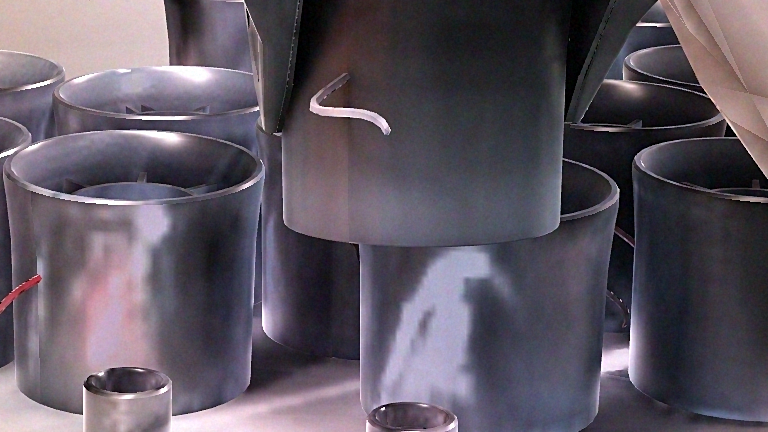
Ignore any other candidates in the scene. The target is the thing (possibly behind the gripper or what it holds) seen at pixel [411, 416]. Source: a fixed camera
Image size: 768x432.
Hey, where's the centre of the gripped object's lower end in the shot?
(421, 221)

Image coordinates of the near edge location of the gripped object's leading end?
(420, 247)

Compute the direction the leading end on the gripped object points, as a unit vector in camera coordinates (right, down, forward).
[-0.01, 0.98, 0.18]

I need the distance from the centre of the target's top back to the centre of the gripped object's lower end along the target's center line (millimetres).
41

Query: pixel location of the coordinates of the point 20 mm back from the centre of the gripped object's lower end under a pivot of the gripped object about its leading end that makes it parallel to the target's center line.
(424, 118)

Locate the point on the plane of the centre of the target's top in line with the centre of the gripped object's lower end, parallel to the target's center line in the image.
(414, 426)

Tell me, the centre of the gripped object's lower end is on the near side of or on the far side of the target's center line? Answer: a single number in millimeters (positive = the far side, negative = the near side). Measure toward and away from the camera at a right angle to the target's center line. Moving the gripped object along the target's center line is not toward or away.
-6

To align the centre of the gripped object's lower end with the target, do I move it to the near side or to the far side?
Far side

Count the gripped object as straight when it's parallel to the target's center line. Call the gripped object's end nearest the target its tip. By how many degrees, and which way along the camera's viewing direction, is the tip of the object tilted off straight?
6° toward the camera

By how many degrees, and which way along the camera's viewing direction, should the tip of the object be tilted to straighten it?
6° away from the camera

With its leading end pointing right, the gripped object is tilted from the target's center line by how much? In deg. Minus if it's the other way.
+1
